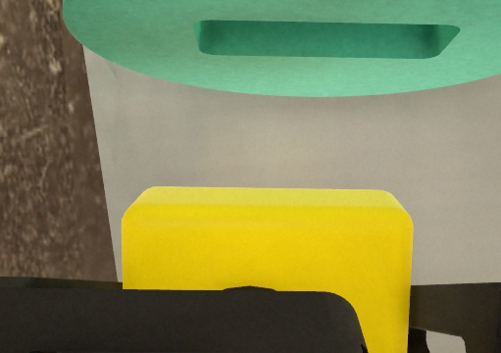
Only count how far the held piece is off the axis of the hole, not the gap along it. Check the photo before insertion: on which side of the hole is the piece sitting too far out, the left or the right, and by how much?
The left, 14 mm

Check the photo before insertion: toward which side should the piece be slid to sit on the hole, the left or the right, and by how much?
The right, 14 mm

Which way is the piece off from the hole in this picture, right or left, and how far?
Left, 14 mm

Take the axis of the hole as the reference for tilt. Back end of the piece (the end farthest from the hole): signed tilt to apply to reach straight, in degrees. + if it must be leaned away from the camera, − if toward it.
-17°

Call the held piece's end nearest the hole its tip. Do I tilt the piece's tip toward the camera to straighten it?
No.

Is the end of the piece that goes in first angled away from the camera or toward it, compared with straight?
toward

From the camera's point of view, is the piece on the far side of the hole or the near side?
The near side

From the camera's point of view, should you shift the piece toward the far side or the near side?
The far side
